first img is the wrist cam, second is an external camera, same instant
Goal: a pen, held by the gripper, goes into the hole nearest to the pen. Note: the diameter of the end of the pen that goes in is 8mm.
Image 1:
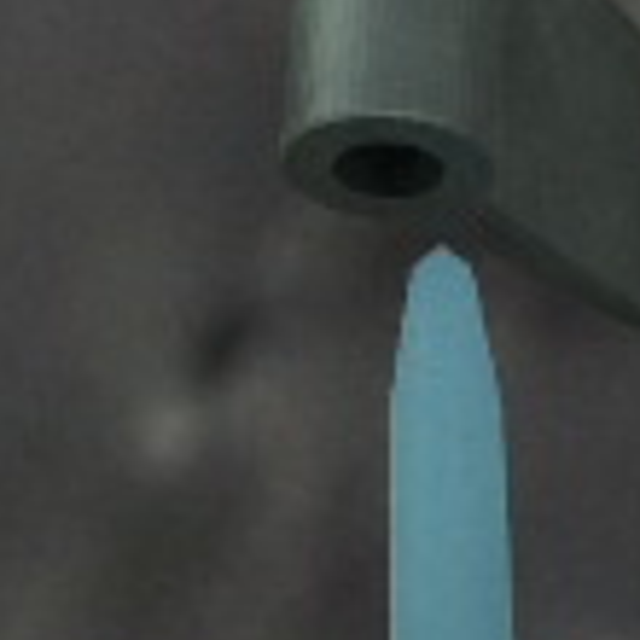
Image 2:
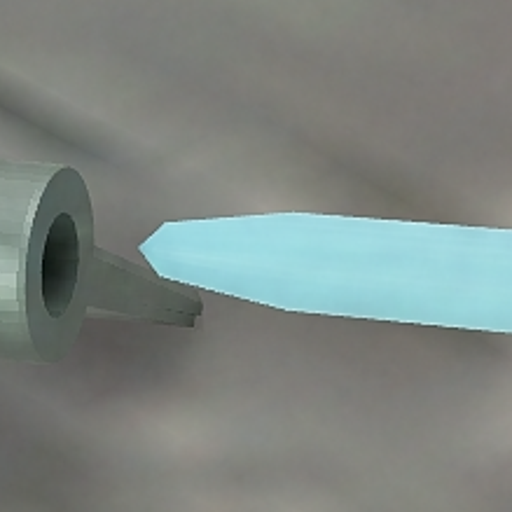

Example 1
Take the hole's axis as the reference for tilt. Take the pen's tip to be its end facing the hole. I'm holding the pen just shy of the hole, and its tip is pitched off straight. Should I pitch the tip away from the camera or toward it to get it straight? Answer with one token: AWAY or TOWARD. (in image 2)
AWAY

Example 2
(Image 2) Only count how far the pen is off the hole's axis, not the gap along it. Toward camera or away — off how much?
3.9 mm away from the camera.

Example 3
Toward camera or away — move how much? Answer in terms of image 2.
3.9 mm toward the camera.

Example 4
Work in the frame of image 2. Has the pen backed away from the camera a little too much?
Yes

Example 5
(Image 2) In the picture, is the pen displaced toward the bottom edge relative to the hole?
No

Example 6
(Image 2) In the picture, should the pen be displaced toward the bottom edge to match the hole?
Yes

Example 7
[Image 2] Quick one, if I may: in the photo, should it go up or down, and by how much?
Down, 2.0 mm
